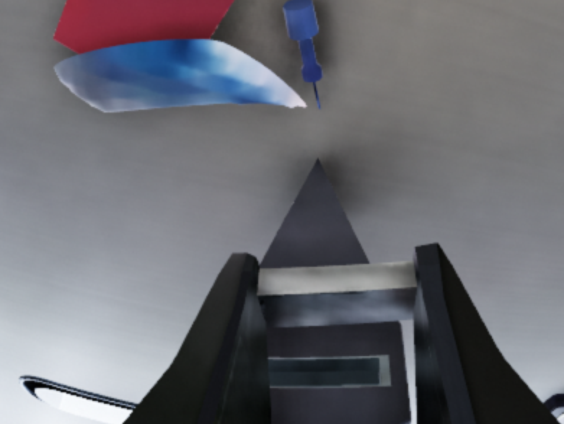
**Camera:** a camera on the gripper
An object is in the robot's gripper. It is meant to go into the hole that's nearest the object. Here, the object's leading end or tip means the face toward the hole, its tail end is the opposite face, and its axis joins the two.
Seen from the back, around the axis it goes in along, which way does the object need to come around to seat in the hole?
Clockwise
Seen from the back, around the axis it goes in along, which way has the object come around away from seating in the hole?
Counterclockwise
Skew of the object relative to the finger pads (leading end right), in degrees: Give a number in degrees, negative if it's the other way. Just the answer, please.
0
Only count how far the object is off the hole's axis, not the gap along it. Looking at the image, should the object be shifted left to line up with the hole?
Yes
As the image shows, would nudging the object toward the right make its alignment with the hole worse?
Yes
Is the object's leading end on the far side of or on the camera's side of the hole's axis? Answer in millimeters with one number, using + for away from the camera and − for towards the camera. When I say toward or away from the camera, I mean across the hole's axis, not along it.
2
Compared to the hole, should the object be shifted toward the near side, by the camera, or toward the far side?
Toward the near side, 2 mm.
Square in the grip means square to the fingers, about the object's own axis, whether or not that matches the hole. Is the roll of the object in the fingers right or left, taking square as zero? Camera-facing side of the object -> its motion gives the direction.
Right
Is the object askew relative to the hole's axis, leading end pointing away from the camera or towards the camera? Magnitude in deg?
0°
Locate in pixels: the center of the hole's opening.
(311, 372)
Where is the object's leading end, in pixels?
(342, 311)
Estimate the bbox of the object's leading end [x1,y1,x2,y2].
[266, 294, 420, 327]
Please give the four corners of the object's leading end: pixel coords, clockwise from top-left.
(267, 302), (416, 294), (420, 318), (266, 327)
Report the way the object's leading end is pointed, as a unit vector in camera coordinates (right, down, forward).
[-0.01, 0.79, 0.62]
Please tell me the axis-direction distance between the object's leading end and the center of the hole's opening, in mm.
21
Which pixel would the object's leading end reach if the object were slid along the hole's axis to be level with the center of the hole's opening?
(346, 360)
